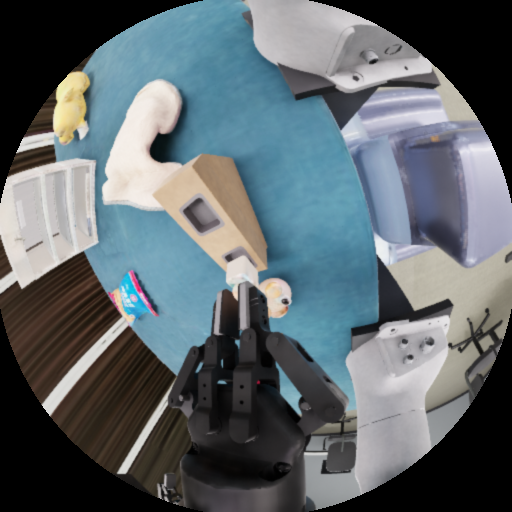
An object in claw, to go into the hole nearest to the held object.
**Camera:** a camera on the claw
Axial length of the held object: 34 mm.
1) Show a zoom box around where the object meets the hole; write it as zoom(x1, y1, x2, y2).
zoom(210, 190, 320, 300)
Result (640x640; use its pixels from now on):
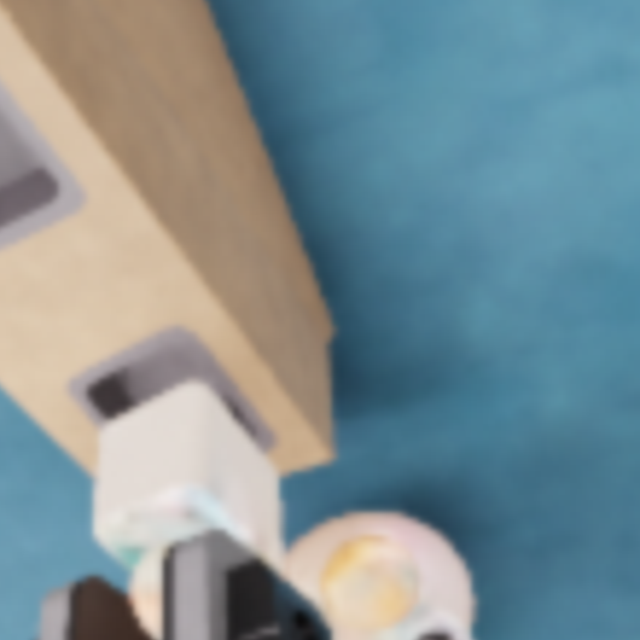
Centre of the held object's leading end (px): (187, 448)
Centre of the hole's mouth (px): (167, 413)
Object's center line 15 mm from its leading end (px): (184, 529)
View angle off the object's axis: 52°
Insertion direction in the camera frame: [-0.01, -0.76, 0.65]
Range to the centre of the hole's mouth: 19.1 cm
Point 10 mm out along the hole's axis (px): (164, 457)
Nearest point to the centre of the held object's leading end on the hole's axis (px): (161, 514)
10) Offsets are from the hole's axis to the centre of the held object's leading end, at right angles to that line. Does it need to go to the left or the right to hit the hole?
left
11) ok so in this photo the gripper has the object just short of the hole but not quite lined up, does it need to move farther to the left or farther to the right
farther to the left
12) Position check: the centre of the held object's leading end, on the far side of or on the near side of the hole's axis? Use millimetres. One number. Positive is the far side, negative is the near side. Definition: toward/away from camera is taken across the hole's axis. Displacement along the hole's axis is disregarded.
-19
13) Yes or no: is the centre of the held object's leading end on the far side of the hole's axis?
No
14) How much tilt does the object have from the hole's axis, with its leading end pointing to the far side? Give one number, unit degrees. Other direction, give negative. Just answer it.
1
